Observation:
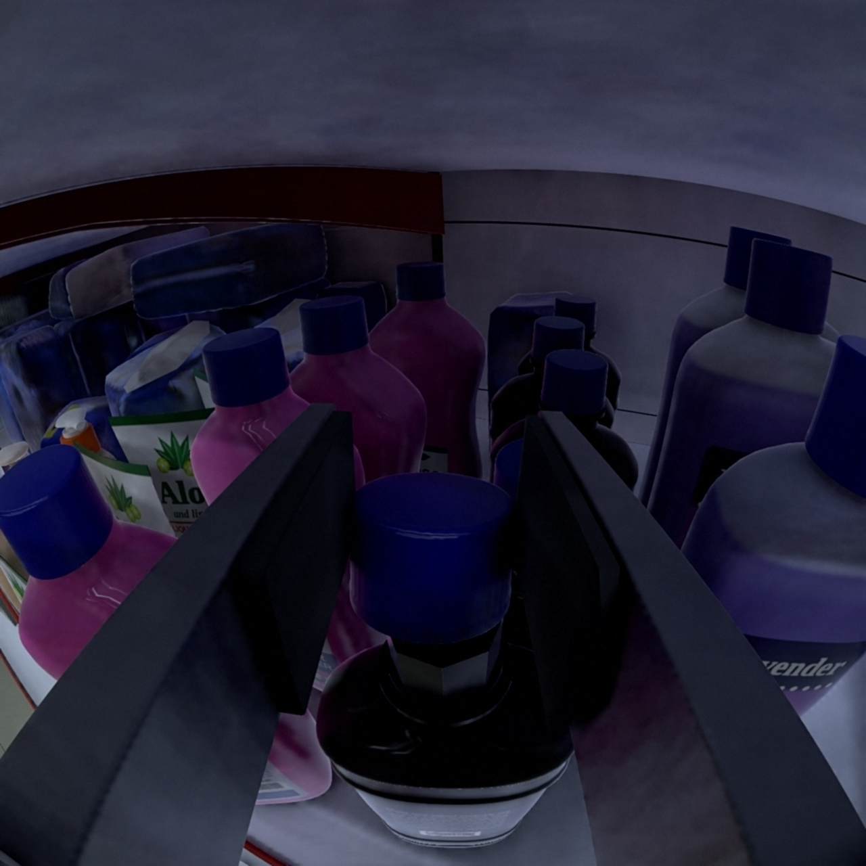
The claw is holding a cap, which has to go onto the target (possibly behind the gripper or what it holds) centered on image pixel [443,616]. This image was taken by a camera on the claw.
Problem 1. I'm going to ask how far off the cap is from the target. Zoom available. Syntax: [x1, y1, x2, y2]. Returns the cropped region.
[300, 460, 610, 770]
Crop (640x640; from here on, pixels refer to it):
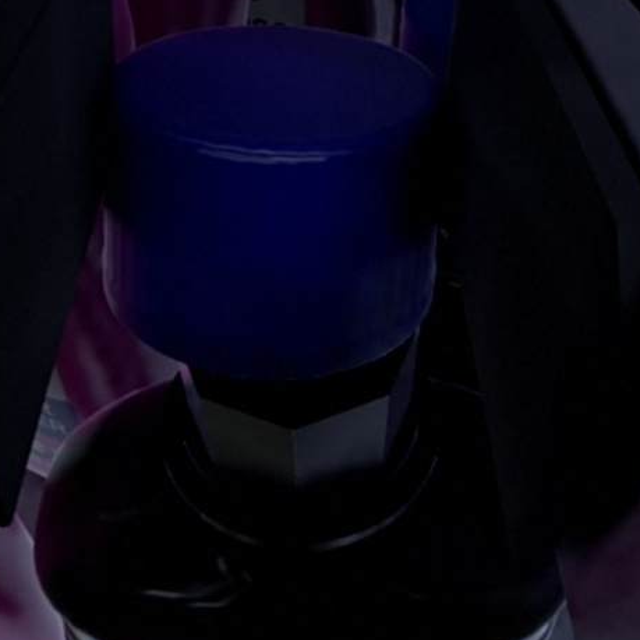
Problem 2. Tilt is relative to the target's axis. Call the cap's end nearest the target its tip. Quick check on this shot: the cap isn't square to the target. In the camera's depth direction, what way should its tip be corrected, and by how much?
Away from the camera, 16°
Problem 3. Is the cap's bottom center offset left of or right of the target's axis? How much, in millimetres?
Left, 2.1 mm
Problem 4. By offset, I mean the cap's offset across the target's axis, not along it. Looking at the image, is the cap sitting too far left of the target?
Yes
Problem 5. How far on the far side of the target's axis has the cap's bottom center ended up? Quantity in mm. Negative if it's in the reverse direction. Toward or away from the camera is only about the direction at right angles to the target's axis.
-0.3
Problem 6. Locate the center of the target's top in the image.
x=295, y=322
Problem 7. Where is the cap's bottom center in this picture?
x=268, y=276
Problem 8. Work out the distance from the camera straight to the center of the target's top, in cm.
8.7 cm
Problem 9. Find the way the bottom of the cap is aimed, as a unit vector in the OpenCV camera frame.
[-0.03, 0.97, 0.23]
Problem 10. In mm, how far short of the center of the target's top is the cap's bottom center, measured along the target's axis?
7.4 mm
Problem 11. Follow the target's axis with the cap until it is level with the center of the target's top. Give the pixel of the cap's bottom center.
x=272, y=326
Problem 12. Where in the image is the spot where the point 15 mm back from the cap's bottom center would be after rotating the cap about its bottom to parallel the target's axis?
x=259, y=151
